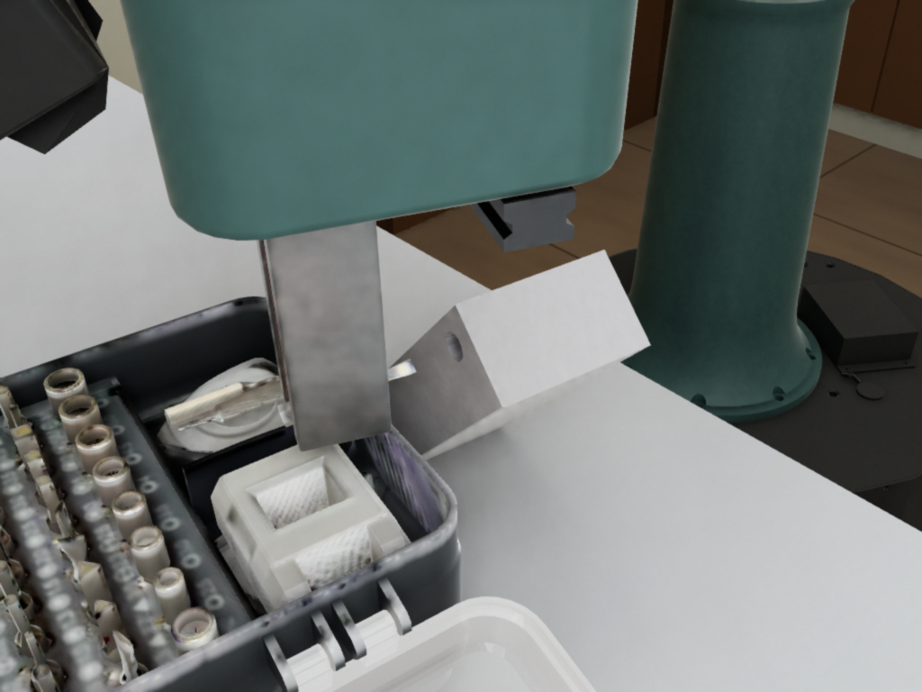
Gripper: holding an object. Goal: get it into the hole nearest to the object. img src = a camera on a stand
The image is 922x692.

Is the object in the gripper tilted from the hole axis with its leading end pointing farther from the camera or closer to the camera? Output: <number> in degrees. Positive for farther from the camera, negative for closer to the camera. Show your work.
If it were straight, the object would be seen about 68° from end-on
It's seen about 87° from end-on
Its rear end leans 87 - 68 = 19° farther from the camera, so its leading end points closer to the camera
Final answer: -19

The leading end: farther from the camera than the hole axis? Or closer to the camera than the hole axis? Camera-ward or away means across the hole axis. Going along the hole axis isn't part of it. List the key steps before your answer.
Leading end at (413, 365), hole at (454, 346)
Gap along the axis ≈ 8.5 mm
Pushed straight in, it lands at (449, 351)
Its miss has a component of 5.7 px farther from the camera
Scale that way ≈ 2.09 px/mm
Offset = 5.7 / 2.09 = 2.7 mm
Final answer: farther

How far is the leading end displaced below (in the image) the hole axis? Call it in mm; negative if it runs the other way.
0.5

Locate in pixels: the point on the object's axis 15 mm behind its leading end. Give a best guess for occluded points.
(341, 393)

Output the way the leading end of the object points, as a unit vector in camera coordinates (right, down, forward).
[0.93, -0.36, 0.11]

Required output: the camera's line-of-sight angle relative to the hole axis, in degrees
65

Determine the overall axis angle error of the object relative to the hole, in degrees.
19
